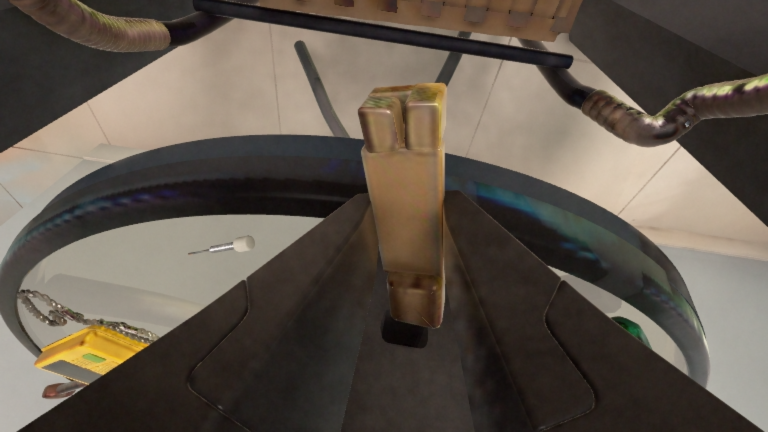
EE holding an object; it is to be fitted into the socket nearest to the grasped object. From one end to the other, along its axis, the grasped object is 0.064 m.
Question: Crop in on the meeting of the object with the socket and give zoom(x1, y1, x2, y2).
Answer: zoom(260, 70, 590, 400)
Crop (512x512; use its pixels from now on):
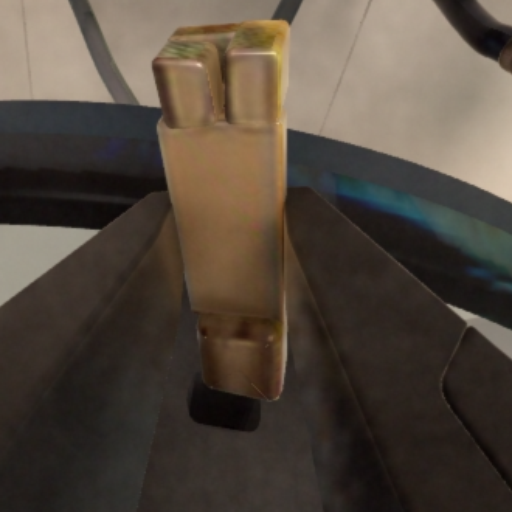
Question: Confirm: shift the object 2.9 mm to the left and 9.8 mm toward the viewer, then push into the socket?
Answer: Not yet. That move goes the wrong way. Tilt the object's tail end 13° to the right, pivoting on its leading end. Shift the object 2.9 mm to the left and 9.8 mm away from the viewer. Then slide it straight in.
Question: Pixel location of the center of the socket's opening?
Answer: (223, 399)
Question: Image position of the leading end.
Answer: (245, 373)
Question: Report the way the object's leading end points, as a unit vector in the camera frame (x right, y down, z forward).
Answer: [0.12, 0.76, 0.63]
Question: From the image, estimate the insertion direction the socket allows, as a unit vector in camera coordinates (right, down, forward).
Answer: [-0.09, 0.71, 0.70]
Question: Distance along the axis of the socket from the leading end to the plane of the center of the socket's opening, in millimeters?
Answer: 30.7 mm
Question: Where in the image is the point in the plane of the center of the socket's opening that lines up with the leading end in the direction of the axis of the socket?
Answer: (224, 440)
